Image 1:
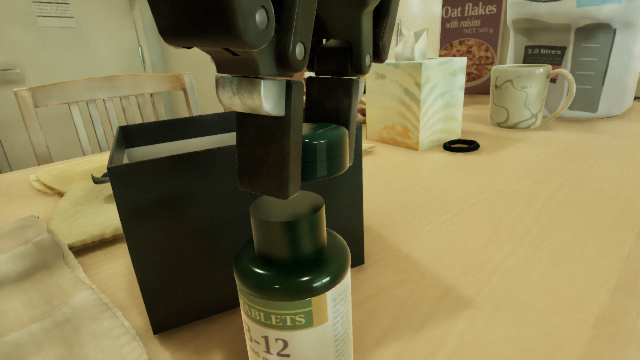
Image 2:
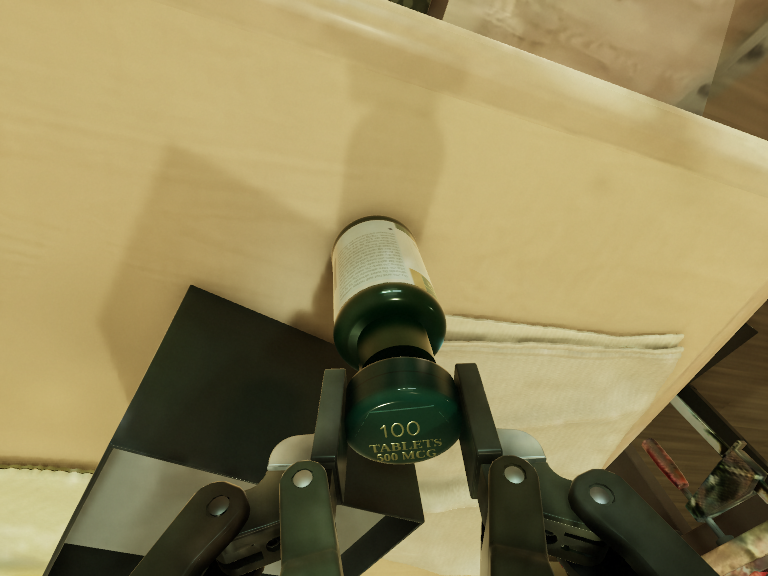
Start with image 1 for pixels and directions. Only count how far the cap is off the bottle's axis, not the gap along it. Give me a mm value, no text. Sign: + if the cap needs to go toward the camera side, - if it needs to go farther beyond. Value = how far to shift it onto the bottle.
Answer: -2.1
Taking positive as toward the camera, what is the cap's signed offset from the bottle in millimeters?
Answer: +2.1 mm
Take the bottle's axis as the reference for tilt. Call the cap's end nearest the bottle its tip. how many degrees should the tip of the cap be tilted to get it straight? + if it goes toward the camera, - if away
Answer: -5°
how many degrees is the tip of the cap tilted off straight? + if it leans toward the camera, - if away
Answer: +5°
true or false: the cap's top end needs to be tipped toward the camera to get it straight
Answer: true
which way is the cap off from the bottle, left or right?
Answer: right
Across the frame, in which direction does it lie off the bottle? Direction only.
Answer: right
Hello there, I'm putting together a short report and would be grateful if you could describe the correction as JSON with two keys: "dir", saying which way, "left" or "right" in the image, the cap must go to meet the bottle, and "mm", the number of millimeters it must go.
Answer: {"dir": "left", "mm": 5.9}
